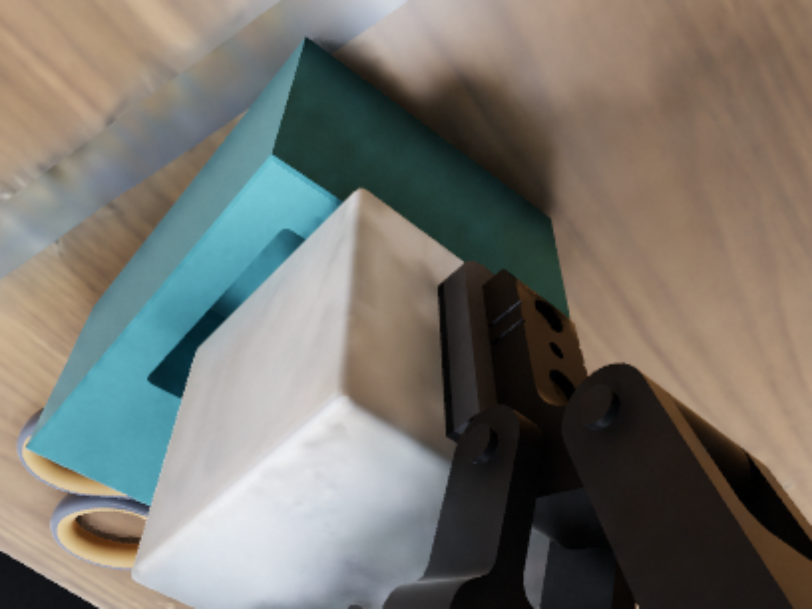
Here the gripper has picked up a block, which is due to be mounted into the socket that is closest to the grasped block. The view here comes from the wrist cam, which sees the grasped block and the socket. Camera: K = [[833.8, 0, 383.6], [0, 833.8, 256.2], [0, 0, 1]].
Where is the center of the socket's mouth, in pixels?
(318, 371)
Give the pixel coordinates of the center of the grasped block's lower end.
(377, 341)
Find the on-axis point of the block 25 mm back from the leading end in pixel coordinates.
(373, 434)
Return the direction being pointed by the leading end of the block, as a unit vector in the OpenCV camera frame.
[0.02, -0.59, 0.81]
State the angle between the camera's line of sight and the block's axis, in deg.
42.1
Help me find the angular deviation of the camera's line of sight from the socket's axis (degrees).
46.3
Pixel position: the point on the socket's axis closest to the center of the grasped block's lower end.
(314, 396)
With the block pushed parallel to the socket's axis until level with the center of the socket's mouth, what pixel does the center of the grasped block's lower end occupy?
(378, 317)
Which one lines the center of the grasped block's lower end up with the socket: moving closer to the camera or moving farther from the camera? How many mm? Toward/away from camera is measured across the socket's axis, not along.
18.6 mm farther
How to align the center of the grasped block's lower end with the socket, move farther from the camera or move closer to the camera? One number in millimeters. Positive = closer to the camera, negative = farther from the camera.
-18.6
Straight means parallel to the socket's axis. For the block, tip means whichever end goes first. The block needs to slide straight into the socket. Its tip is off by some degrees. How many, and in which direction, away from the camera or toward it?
1.8 degrees, away from the camera.
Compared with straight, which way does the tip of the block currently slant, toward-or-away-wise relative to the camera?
Away from the camera
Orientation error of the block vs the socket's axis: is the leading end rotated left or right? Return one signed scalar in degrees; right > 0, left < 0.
-1.4
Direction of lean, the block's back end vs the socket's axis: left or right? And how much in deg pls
1.4° right
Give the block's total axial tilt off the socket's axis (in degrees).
2.3
